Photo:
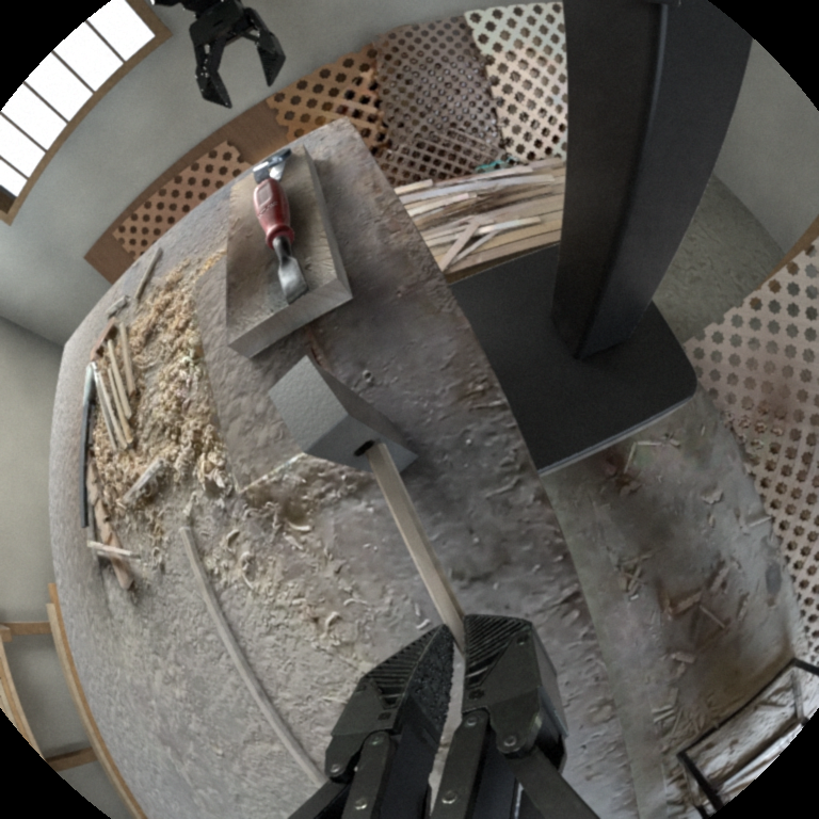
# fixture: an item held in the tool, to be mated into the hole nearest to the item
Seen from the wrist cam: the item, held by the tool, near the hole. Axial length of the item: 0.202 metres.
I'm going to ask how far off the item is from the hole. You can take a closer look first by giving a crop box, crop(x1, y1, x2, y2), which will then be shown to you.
crop(320, 400, 430, 510)
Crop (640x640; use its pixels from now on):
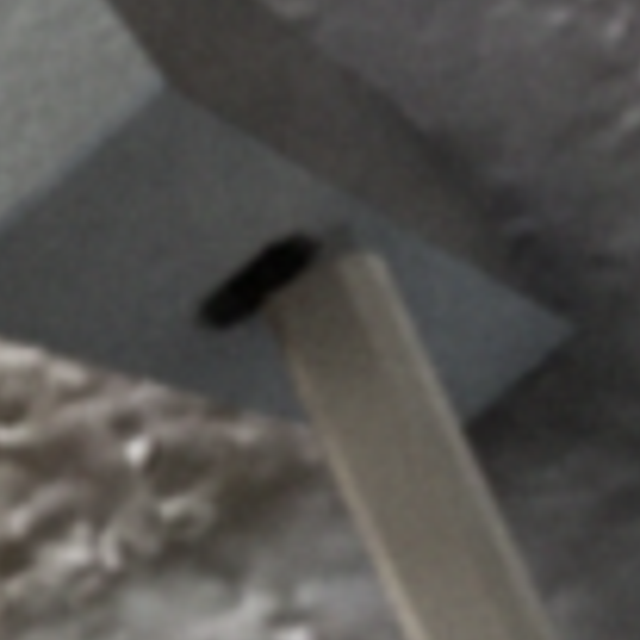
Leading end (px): (321, 282)
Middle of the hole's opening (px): (257, 283)
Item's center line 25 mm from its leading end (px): (441, 548)
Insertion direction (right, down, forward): [-0.60, -0.71, 0.38]
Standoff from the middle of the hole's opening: 0.3 cm
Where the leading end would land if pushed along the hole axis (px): (304, 259)

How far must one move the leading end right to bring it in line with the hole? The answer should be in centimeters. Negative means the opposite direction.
-0.4

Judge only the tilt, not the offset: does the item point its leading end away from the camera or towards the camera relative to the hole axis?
Towards

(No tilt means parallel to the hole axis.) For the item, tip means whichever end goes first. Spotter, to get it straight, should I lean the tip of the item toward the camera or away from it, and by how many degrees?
Away from the camera, 6°

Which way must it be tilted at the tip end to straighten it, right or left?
left

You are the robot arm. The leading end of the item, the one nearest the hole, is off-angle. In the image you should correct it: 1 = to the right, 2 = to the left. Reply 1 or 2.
2
